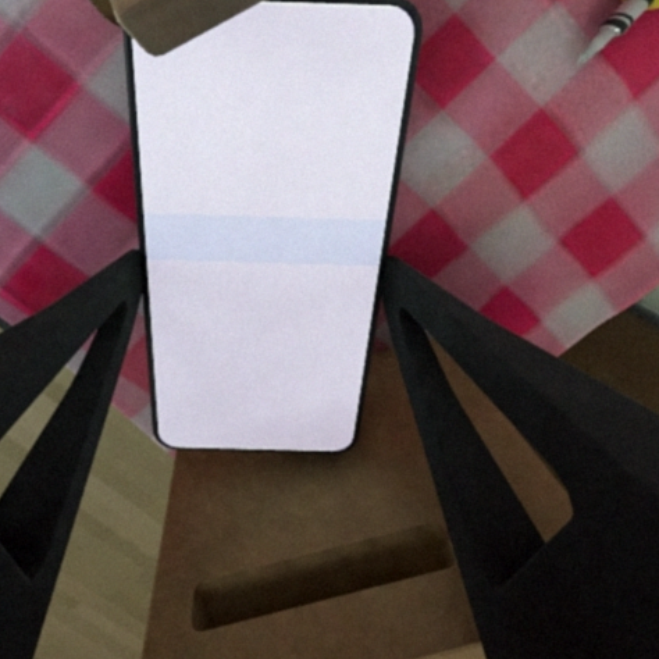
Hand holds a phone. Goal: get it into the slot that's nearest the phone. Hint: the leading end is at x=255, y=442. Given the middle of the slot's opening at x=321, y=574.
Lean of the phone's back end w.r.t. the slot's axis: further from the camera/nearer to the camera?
Nearer
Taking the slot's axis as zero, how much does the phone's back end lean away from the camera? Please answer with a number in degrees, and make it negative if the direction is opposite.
-8
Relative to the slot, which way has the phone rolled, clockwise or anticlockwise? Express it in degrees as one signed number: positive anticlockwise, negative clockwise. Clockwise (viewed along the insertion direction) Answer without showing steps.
-4
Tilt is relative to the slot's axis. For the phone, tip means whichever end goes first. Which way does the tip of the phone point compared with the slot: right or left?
Left
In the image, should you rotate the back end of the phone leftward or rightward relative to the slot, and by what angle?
Leftward, 14°
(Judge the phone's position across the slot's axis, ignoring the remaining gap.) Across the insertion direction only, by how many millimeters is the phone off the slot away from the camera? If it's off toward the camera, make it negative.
+35.2 mm
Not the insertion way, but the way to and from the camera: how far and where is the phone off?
35.2 mm too far from the camera
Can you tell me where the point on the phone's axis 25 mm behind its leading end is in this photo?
x=257, y=394
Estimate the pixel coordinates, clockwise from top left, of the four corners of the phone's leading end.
x=169, y=429, x=340, y=433, x=345, y=456, x=164, y=451
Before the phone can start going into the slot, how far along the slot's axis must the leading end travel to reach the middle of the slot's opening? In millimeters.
10.5 mm
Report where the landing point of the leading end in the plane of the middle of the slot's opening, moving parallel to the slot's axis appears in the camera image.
x=261, y=462
